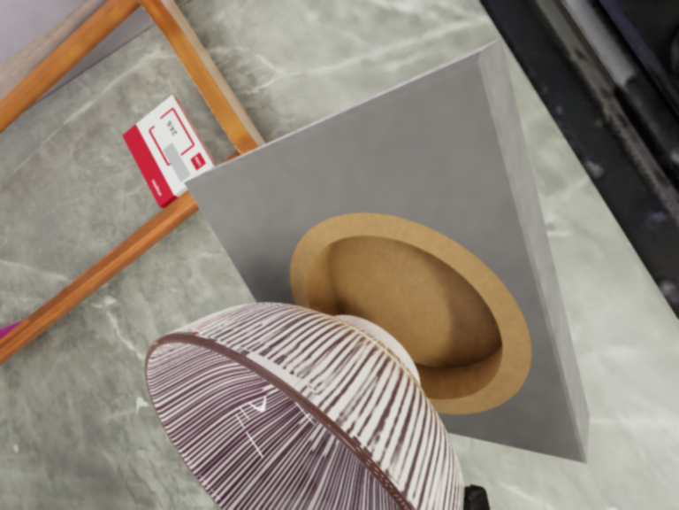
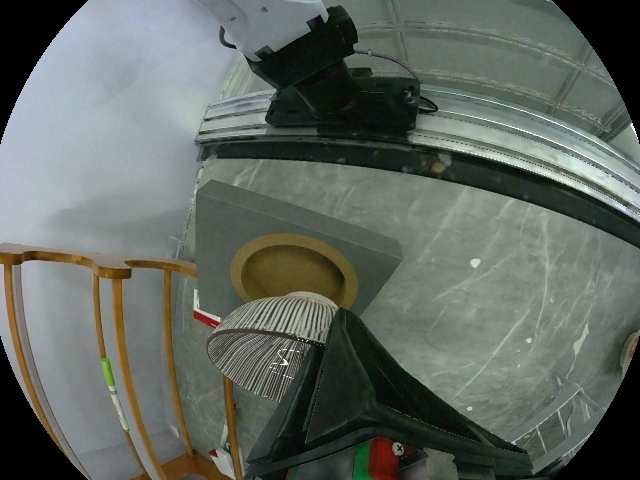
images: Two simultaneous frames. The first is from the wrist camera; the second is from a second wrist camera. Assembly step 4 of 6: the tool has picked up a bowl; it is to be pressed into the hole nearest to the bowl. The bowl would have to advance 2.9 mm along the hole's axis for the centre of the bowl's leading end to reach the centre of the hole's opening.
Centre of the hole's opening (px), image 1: (391, 325)
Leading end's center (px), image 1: (364, 364)
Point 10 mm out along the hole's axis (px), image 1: (380, 344)
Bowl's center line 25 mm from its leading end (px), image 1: (331, 408)
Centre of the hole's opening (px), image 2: (292, 287)
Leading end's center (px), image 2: (309, 313)
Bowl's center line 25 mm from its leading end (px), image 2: (302, 339)
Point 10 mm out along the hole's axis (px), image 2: (290, 298)
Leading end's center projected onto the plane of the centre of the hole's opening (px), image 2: (309, 310)
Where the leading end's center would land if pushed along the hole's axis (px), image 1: (367, 359)

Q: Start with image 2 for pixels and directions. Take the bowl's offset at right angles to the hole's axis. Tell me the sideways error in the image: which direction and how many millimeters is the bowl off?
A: Right, 15 mm

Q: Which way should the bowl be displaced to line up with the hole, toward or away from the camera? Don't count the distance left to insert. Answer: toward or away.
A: toward

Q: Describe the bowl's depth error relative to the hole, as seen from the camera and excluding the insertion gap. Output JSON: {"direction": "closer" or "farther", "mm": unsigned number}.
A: {"direction": "farther", "mm": 23}

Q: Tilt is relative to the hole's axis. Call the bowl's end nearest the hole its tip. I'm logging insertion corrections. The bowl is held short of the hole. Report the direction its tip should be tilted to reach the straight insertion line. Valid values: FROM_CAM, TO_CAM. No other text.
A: TO_CAM

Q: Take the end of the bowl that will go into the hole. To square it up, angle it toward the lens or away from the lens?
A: Toward the lens

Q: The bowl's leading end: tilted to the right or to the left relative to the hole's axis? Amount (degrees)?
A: Right, 6 deg

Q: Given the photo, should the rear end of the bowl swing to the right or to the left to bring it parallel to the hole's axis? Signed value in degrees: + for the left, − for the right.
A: -6

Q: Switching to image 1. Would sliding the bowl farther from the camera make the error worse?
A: Yes
